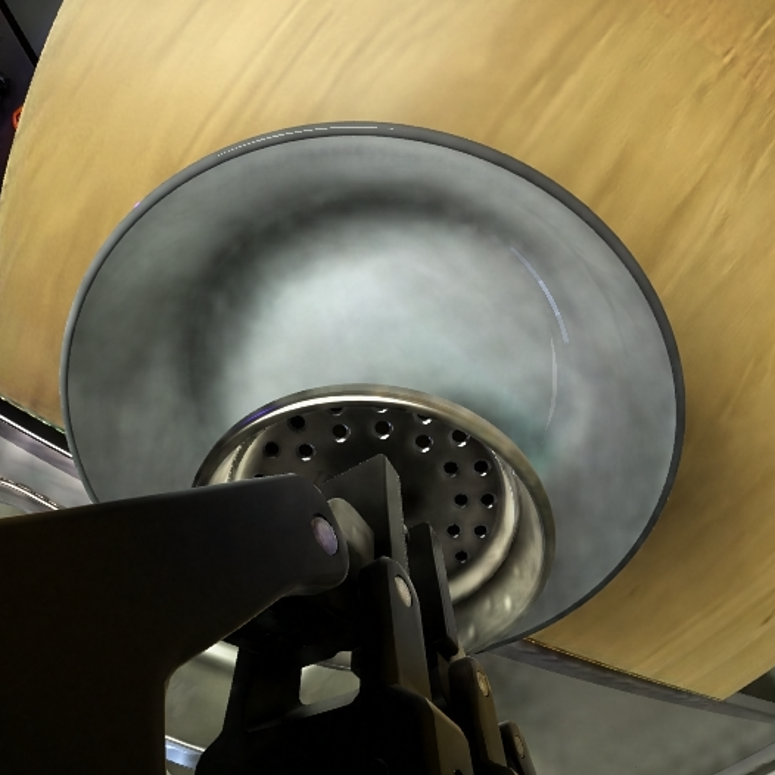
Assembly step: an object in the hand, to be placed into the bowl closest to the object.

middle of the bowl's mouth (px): (357, 494)
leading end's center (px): (372, 504)
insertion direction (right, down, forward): [0.06, -0.60, 0.80]
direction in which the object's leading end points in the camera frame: [0.04, -0.53, 0.85]
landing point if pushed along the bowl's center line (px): (374, 491)

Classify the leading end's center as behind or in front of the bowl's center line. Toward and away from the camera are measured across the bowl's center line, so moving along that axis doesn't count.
in front

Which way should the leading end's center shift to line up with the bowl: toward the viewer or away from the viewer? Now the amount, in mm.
away, 1.6 mm

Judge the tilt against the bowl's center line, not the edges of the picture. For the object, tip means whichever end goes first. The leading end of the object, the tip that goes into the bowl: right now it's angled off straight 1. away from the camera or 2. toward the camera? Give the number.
1

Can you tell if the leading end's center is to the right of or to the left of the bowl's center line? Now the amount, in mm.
right, 4.4 mm

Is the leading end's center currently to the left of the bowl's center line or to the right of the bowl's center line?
right
